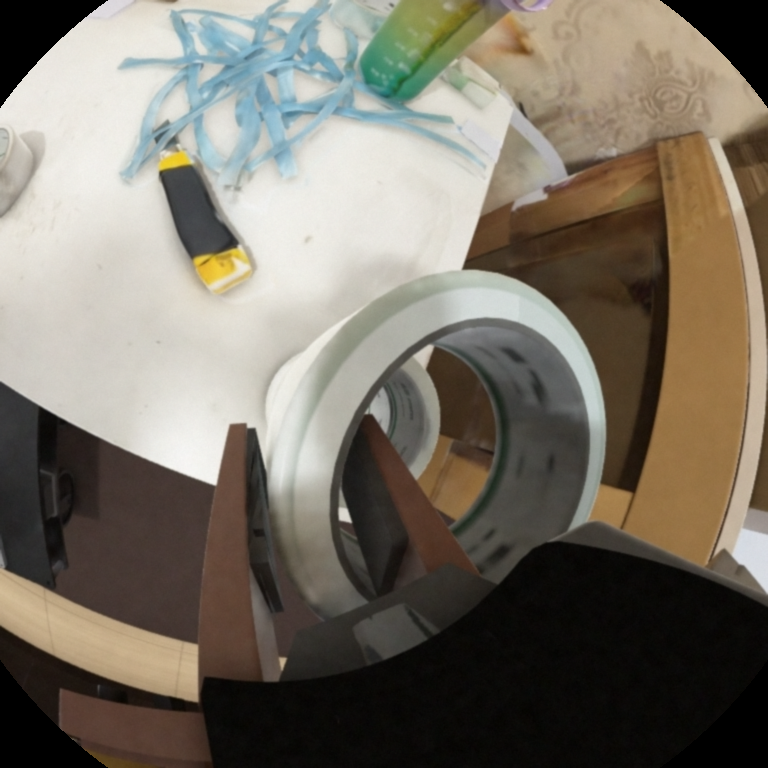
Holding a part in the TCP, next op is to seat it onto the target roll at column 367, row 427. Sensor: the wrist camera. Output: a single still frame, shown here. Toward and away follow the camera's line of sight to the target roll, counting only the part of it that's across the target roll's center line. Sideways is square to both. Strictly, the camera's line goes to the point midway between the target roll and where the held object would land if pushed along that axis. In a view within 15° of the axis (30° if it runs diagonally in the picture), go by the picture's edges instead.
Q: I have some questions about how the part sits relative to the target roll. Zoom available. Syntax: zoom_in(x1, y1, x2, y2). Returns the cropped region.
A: zoom_in(100, 210, 570, 680)
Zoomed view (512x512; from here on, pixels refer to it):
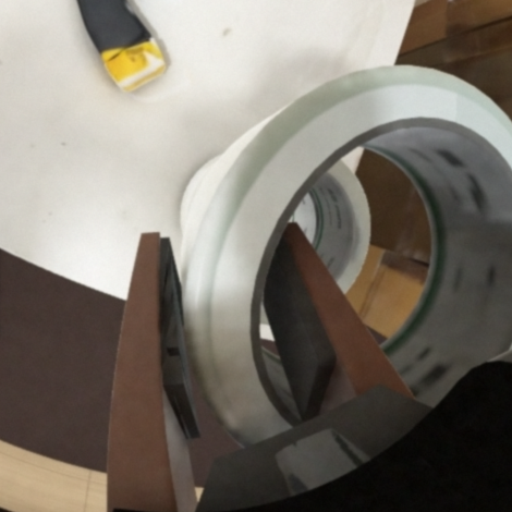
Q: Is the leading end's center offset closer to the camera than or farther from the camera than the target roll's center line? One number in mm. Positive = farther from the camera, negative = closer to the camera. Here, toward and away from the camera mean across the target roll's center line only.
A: -16.6
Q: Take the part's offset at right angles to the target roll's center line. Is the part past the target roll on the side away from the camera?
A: No
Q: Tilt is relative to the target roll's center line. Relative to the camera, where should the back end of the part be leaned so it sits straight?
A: Away from the camera
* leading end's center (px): (342,261)
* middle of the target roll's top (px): (291,237)
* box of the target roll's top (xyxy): [194, 139, 371, 326]
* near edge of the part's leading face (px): (197,190)
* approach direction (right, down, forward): [-0.43, -0.06, 0.90]
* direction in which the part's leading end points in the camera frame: [-0.36, -0.03, 0.93]
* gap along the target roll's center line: 79.3 mm
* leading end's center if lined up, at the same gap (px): (376,277)
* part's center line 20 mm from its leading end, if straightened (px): (377,277)
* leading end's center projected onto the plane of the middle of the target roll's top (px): (266,225)
